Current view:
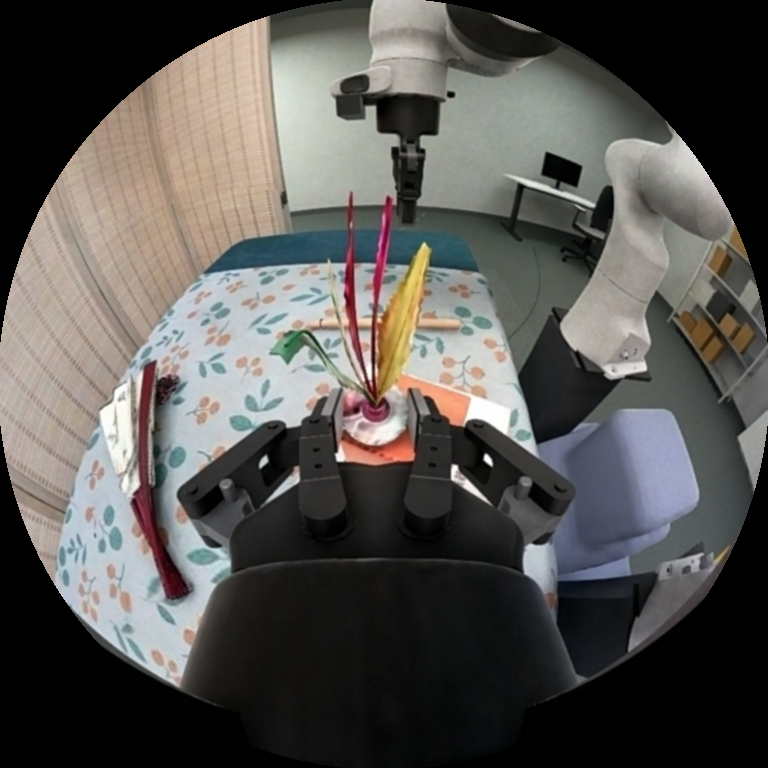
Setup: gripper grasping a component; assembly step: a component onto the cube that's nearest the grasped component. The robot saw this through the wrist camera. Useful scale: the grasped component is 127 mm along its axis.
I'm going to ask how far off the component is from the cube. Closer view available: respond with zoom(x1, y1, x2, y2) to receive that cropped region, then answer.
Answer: zoom(60, 110, 510, 560)
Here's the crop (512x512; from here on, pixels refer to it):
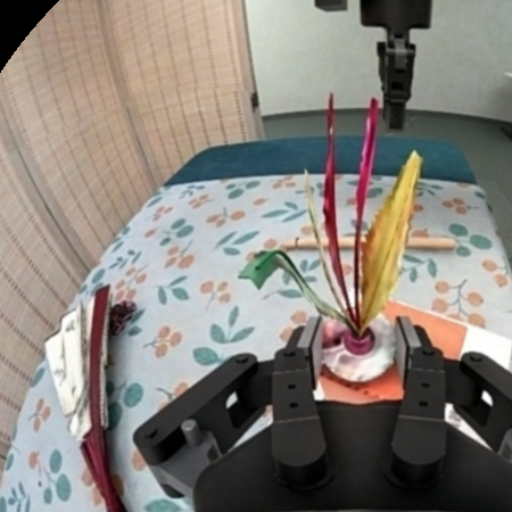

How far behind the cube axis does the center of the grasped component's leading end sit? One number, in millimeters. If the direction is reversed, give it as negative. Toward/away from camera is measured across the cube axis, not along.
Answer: -7.0

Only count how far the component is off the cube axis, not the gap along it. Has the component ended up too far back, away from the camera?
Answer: No

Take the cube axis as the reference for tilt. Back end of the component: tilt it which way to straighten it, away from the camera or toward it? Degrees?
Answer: Away from the camera, 10°

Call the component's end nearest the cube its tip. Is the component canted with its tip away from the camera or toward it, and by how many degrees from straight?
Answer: Tip away from the camera, 10°

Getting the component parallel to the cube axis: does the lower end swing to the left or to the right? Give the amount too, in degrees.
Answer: 2° right

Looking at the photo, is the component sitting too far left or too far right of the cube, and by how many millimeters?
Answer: Too far left, 21.0 mm

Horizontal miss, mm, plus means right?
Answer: -21.0 mm

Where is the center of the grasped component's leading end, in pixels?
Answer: (360,348)

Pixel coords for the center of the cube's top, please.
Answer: (397,349)

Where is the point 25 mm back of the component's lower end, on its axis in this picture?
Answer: (360,329)

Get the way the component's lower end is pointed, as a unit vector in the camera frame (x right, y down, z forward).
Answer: [-0.02, 0.46, 0.89]

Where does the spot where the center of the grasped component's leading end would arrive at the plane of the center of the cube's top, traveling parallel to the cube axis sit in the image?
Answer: (361,357)

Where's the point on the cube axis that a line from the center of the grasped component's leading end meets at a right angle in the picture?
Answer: (399,339)
